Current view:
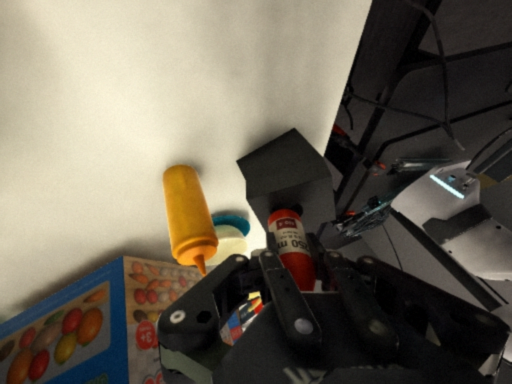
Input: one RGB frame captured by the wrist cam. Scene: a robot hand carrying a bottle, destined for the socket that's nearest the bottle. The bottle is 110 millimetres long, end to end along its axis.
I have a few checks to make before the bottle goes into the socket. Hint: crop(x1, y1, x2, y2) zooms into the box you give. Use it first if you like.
crop(220, 170, 370, 320)
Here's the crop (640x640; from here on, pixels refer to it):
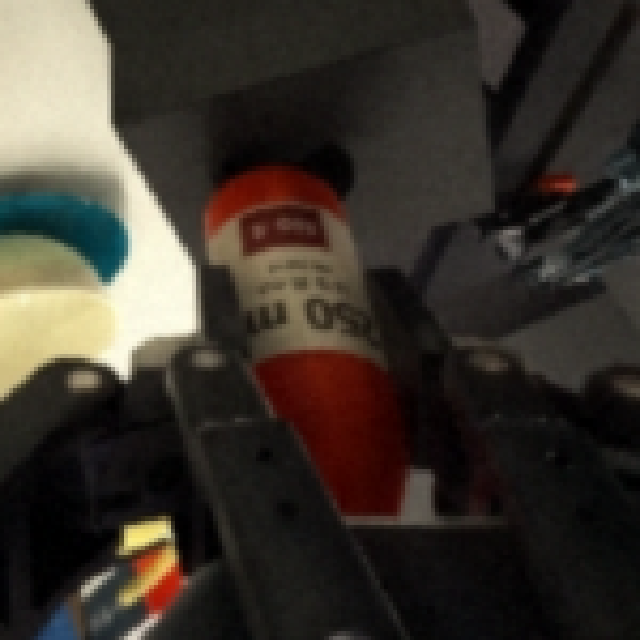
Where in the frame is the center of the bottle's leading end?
(270, 214)
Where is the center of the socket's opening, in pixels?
(282, 184)
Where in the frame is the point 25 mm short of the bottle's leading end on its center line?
(286, 292)
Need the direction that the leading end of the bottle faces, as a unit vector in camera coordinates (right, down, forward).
[-0.02, -0.55, 0.84]
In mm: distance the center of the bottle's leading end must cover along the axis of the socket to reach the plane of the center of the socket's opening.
8.4 mm
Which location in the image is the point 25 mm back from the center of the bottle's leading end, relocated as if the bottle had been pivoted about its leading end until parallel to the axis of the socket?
(288, 307)
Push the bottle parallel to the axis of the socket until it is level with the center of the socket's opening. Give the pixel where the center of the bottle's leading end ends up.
(265, 186)
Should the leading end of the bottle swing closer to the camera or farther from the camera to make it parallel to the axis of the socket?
closer
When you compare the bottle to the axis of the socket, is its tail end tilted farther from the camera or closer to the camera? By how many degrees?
12° closer
